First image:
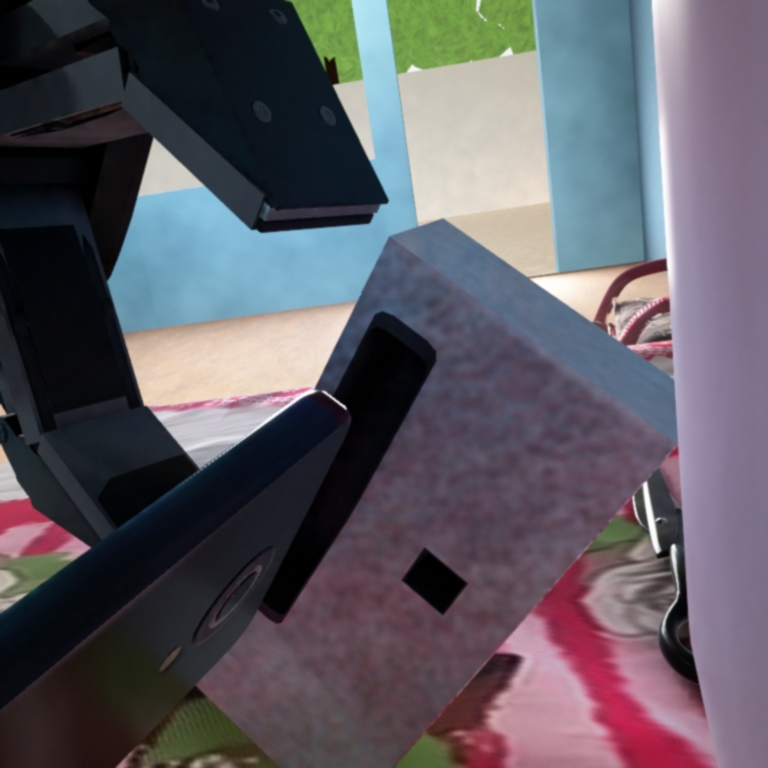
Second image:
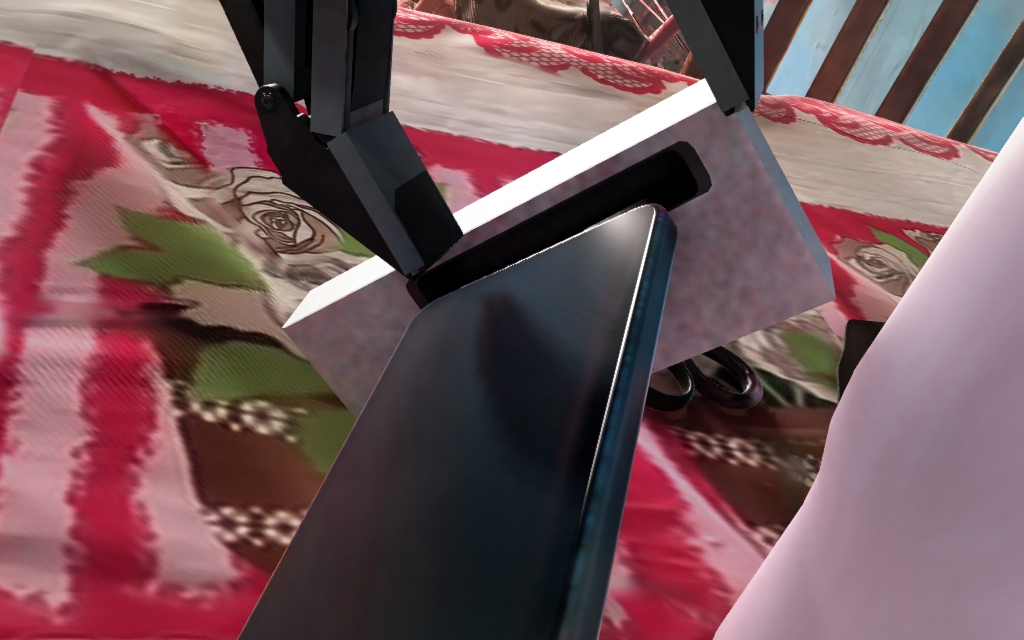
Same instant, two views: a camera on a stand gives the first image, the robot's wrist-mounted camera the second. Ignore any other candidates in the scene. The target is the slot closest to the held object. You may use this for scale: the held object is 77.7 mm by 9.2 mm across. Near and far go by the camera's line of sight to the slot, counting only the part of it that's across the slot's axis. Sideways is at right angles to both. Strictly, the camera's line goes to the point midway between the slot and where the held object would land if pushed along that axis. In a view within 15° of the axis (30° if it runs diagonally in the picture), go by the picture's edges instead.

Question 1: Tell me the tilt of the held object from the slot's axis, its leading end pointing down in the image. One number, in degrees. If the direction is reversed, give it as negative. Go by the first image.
-4
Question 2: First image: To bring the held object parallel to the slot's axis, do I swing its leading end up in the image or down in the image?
Down
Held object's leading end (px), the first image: (284, 518)
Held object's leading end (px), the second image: (541, 265)
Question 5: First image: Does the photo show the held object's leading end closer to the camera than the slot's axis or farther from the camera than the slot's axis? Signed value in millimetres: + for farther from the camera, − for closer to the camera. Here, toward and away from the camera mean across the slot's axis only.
0
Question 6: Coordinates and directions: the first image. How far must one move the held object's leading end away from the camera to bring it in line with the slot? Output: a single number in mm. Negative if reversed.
0
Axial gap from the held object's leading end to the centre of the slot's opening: 15 mm
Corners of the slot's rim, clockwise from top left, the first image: (374, 321), (435, 367), (284, 621), (240, 581)
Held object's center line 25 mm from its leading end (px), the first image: (201, 592)
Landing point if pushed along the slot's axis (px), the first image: (324, 488)
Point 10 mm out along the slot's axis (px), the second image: (543, 257)
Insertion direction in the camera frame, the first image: [0.50, -0.32, 0.81]
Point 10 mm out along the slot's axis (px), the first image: (297, 509)
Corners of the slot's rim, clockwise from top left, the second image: (412, 280), (675, 145), (704, 195), (442, 321)
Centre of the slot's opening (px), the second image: (549, 240)
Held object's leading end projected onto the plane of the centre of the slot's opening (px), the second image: (550, 239)
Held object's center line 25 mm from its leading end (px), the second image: (518, 322)
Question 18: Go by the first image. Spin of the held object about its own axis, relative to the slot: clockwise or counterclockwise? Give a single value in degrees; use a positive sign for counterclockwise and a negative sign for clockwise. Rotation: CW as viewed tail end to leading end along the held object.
0
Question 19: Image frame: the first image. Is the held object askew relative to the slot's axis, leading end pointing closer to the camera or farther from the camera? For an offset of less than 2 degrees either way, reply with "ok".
Closer
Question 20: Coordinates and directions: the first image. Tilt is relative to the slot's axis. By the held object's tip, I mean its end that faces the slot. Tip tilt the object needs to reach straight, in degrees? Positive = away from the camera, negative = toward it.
+3°
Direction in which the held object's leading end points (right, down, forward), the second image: [0.24, -0.58, 0.78]
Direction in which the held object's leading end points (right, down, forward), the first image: [0.49, -0.40, 0.77]
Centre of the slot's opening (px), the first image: (324, 489)
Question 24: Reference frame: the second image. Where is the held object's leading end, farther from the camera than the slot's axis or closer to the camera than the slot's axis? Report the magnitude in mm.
0 mm
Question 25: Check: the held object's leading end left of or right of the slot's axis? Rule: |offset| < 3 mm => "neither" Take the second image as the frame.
neither
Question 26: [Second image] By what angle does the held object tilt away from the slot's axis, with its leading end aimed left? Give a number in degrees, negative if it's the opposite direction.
-1
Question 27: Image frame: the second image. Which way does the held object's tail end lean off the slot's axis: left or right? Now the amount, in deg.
1 degree left
